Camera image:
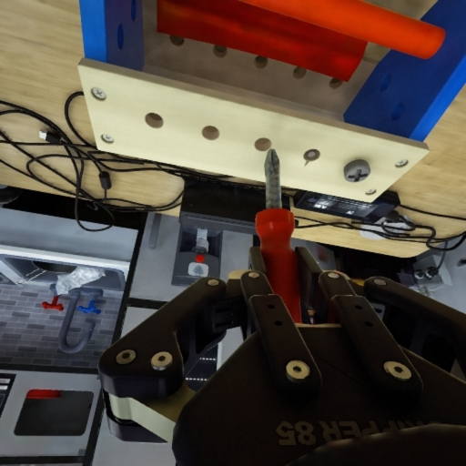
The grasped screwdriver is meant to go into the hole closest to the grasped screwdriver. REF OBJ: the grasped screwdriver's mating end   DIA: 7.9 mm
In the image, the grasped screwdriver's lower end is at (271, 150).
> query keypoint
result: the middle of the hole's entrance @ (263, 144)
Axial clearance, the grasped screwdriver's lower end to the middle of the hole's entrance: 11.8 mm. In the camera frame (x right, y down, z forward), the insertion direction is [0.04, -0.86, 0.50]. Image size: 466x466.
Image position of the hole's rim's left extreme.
(254, 145)
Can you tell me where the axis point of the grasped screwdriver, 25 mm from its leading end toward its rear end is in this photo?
(272, 180)
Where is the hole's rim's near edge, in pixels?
(262, 138)
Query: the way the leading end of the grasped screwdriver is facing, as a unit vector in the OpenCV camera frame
[0.02, -0.93, 0.36]
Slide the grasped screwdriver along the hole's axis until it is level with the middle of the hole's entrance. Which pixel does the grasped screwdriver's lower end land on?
(271, 138)
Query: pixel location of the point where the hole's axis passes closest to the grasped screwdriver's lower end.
(263, 156)
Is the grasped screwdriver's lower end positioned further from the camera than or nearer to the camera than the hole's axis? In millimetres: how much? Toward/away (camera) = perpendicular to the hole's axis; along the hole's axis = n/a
Nearer, 5.2 mm
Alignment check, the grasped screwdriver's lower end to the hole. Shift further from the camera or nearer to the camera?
Further
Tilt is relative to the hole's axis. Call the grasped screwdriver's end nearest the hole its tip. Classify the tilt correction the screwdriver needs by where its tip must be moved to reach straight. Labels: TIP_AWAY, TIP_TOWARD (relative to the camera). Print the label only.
TIP_AWAY
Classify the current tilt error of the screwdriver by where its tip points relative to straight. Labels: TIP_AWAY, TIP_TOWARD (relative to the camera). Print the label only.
TIP_TOWARD
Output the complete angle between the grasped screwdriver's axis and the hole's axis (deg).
9 deg
